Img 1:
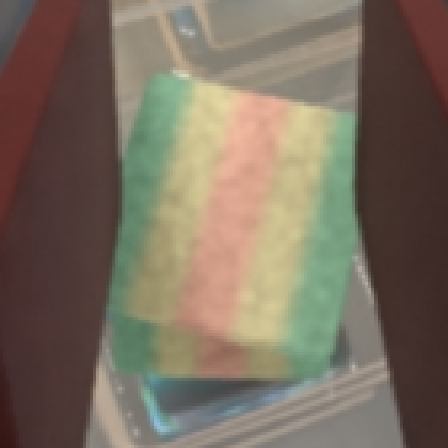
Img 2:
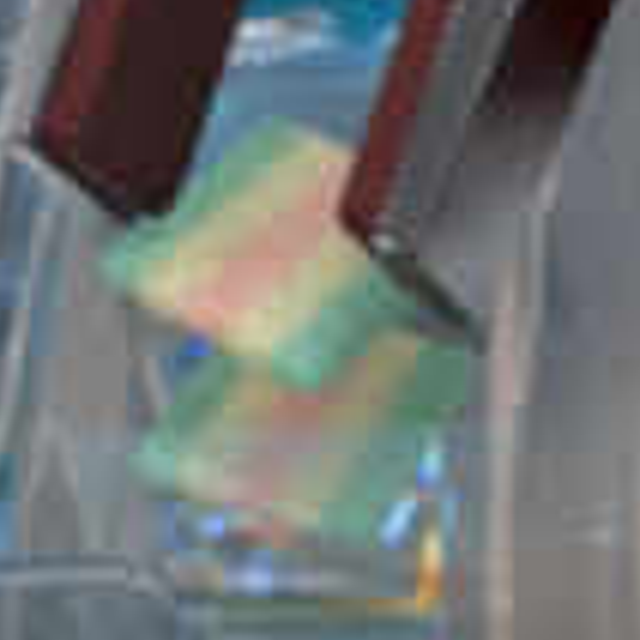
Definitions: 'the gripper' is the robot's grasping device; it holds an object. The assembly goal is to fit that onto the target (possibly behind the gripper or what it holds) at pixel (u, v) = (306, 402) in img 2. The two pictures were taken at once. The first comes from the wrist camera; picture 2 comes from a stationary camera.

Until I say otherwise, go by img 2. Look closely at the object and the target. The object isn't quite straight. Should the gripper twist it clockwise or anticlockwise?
anticlockwise

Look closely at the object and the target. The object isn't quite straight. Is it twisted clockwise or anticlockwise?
clockwise

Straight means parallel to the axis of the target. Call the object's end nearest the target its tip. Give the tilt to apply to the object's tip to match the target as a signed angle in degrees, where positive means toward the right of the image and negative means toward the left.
+3°

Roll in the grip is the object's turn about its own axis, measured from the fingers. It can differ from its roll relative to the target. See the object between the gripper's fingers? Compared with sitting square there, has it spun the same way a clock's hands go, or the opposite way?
It has spun the same way as a clock's hands, by 15°.
